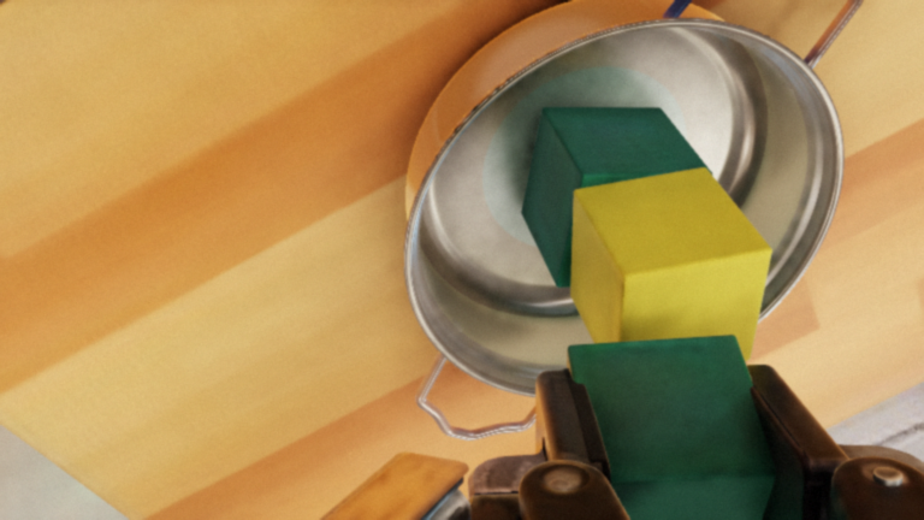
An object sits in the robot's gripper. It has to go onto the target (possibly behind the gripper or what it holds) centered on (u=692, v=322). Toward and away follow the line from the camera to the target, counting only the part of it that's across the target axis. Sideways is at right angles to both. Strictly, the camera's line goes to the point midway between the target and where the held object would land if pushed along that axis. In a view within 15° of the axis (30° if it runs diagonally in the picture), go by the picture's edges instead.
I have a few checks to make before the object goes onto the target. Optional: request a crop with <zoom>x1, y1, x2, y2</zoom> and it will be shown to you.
<zoom>350, 10, 860, 520</zoom>
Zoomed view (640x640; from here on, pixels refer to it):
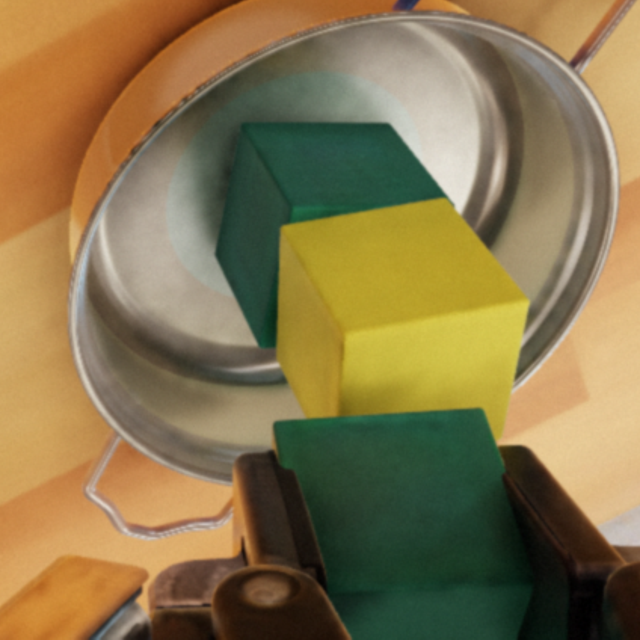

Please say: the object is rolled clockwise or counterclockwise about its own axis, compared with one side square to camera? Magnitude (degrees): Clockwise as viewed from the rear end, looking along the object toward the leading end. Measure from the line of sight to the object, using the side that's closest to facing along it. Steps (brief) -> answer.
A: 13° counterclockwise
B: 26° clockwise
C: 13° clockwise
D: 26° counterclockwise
Across its leading end, its midline runs from (269, 488) to (470, 475)
Square to the camera, that would run from (271, 503) to (470, 460)
So it's rolled about 13° clockwise
Final answer: C

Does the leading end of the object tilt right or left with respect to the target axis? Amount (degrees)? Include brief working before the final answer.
Leading end at (369, 482)
20 mm back along its center line: (398, 597)
If it were straight, that would be at (426, 589)
The difference has a component of 28.0 px left
At about 7.61 px/mm, that's 28.0 / 7.61 = 3.7 mm
Its rear end leans asin(3.7 / 20) = 11° that way, so its leading end points right
Final answer: 11° right

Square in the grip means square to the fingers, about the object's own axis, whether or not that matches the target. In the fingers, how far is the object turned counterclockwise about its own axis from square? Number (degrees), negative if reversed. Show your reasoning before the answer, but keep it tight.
Across its leading end, its midline runs from (269, 488) to (470, 475)
Square in the fingers, that would run from (269, 486) to (470, 477)
So it's rolled about 2° counterclockwise
Final answer: +2

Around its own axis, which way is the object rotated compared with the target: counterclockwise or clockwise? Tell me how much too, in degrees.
0°
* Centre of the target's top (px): (429, 391)
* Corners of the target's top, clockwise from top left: (343, 335), (533, 299), (504, 441), (332, 477)
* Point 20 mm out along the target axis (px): (487, 485)
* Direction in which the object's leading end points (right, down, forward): [-0.04, -0.65, 0.76]
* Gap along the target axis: 12.2 mm
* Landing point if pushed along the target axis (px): (340, 425)
